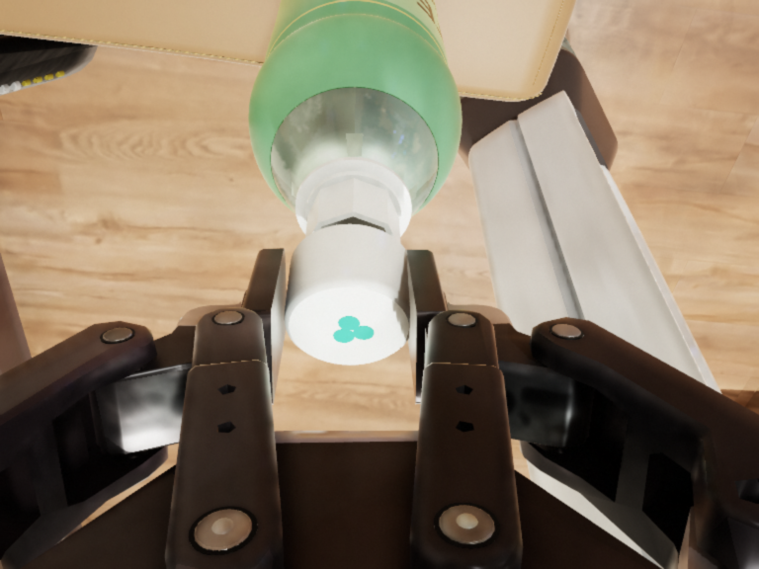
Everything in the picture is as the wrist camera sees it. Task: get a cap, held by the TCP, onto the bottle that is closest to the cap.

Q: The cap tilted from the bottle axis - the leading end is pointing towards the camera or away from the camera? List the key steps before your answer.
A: If it were straight, the cap would be seen about 39° from end-on
It's seen about 45° from end-on
Its rear end leans 45 - 39 = 6° away from the camera, so its leading end points towards the camera
Final answer: towards

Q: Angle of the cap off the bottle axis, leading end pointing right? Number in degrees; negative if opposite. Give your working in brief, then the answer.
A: Leading end at (351, 269)
10 mm back along its center line: (350, 299)
If it were straight, that would be at (349, 296)
The difference has a component of 0.3 px right
At about 4.22 px/mm, that's 0.3 / 4.22 = 0.1 mm
Its rear end leans asin(0.1 / 10) = 1° that way, so its leading end points left
Final answer: -1
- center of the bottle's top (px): (352, 252)
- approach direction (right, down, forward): [0.00, -0.65, 0.76]
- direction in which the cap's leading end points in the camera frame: [0.00, -0.72, 0.69]
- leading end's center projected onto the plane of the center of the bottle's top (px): (351, 251)
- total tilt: 6 degrees
